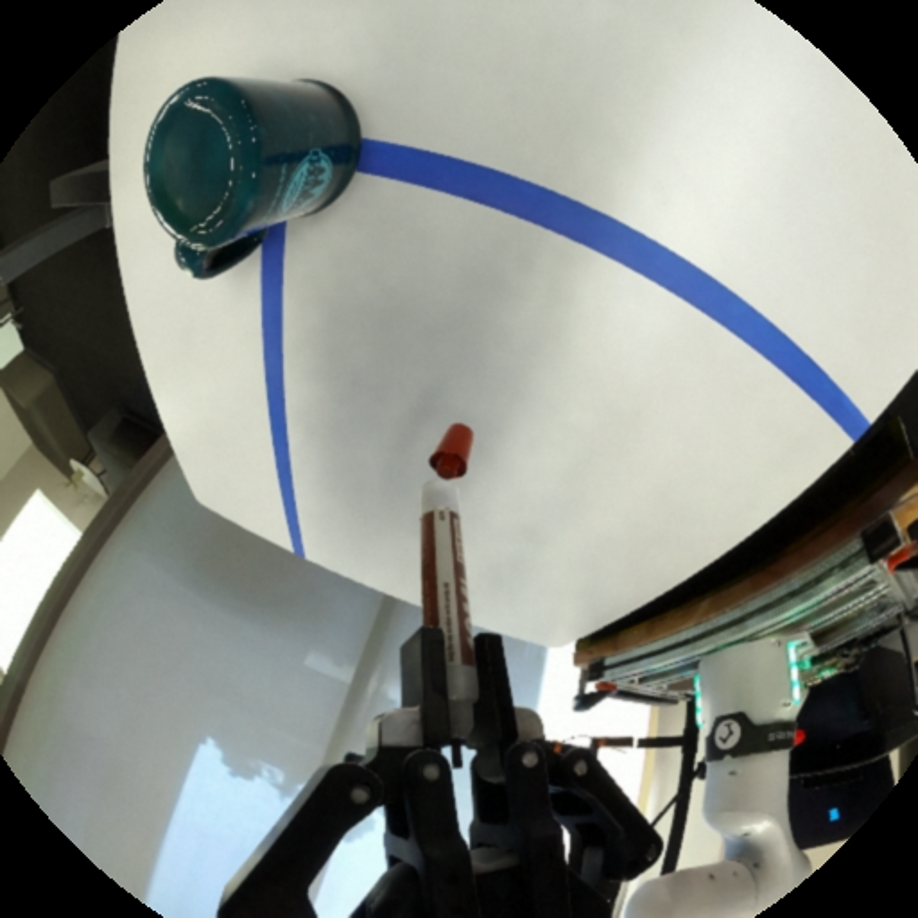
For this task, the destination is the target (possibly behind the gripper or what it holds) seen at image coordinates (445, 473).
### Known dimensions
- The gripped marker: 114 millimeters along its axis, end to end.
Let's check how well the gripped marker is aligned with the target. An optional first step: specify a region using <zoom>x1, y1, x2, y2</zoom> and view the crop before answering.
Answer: <zoom>330, 400, 510, 580</zoom>
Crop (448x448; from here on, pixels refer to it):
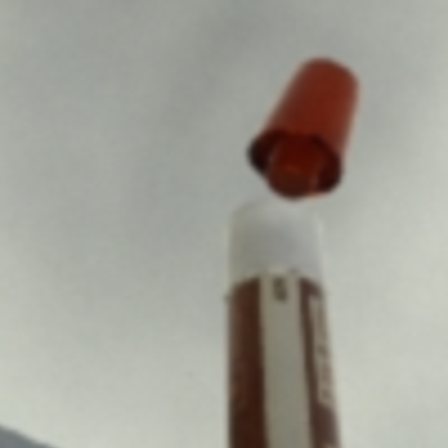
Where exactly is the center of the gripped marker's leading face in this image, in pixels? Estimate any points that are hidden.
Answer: [272, 231]
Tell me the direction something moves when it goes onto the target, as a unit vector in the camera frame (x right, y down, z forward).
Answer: [0.25, -0.69, 0.68]
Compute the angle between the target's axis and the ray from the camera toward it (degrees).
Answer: 50°
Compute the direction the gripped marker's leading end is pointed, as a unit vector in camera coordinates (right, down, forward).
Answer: [-0.08, -0.67, 0.74]
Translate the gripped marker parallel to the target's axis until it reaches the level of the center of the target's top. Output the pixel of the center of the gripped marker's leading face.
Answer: [286, 195]
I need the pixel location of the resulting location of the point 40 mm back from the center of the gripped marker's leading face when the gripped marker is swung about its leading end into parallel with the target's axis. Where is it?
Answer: [200, 420]
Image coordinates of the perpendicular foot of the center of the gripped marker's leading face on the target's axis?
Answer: [273, 220]
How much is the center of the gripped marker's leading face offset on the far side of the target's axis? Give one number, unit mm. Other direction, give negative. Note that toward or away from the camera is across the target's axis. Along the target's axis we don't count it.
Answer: 3
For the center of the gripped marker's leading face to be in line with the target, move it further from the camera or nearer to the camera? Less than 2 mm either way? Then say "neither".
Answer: nearer
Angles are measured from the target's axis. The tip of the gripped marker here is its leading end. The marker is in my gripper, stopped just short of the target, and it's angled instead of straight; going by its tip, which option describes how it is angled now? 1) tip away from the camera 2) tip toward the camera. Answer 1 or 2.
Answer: 1
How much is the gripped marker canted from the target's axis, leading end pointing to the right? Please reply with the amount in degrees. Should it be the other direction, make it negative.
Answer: -17
